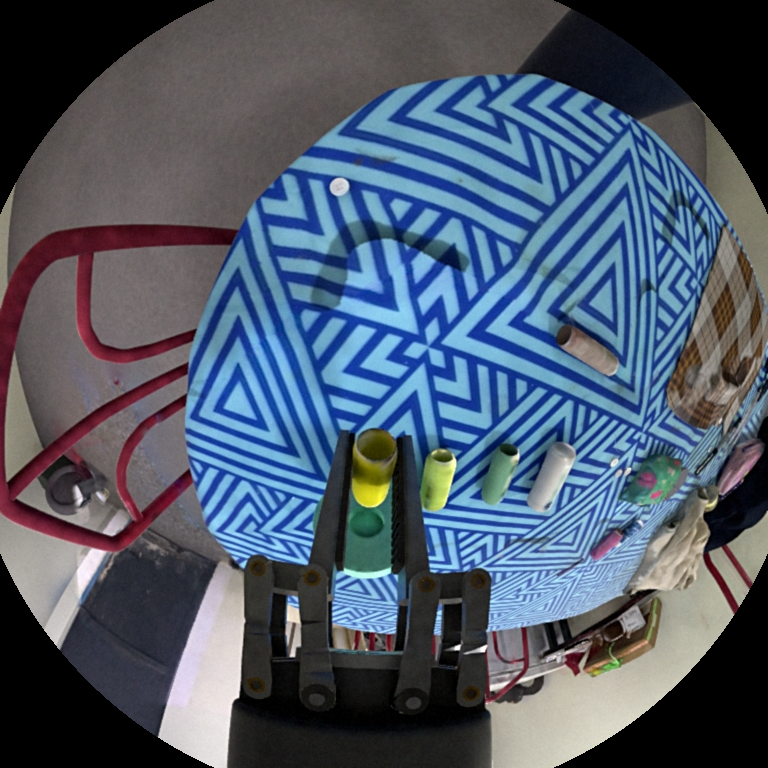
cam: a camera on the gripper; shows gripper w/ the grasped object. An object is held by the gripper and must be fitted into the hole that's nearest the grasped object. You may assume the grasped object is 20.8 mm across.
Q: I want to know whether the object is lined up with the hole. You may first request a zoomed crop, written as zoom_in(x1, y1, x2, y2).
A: zoom_in(280, 400, 440, 560)
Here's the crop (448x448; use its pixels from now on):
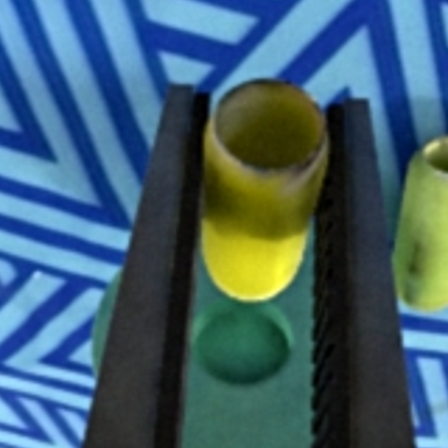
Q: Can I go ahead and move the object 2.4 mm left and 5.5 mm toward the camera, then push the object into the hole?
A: No. Tilt the object's back end 3 degrees left and 5 degrees away from the camera, pivoting on its leading end. Then make that move, and guide it straight in.
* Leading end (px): (250, 261)
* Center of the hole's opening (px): (241, 338)
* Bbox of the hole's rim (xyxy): [190, 294, 292, 385]
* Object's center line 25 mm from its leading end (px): (257, 212)
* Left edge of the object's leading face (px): (208, 261)
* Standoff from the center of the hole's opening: 32.3 mm
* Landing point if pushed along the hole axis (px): (250, 318)
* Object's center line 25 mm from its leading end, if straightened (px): (250, 203)
